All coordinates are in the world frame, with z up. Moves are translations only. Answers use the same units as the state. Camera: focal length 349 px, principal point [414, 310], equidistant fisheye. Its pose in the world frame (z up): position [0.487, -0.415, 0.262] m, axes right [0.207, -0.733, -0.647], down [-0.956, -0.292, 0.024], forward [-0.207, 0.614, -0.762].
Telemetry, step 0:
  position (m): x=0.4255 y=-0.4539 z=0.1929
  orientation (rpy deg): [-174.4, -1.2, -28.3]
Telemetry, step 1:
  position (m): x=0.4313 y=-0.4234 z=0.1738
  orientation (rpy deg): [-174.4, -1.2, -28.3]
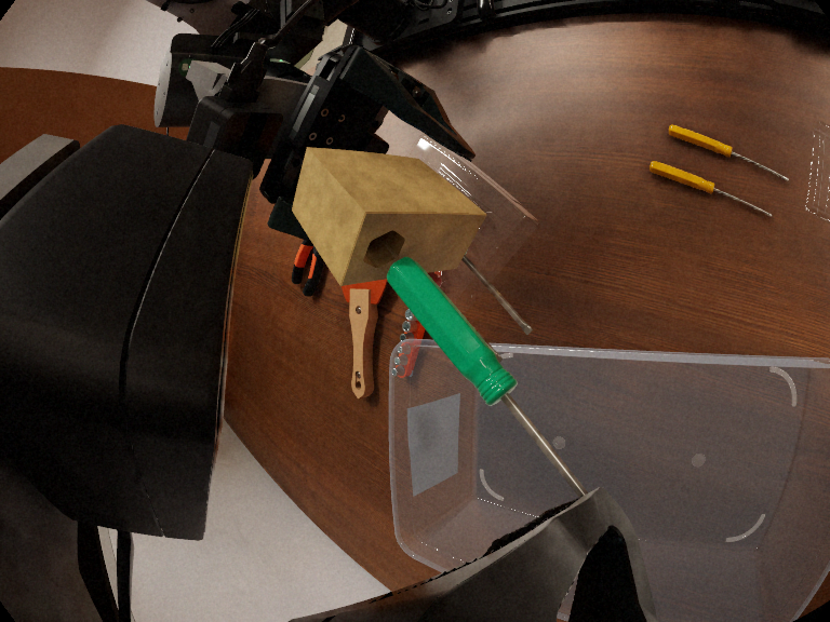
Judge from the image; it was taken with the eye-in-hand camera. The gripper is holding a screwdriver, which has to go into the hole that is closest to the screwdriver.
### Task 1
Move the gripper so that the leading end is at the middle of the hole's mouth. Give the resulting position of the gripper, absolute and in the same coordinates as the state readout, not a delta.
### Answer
x=0.4356 y=-0.4171 z=0.1753
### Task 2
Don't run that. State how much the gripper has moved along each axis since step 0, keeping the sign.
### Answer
x=0.0058 y=0.0305 z=-0.0191
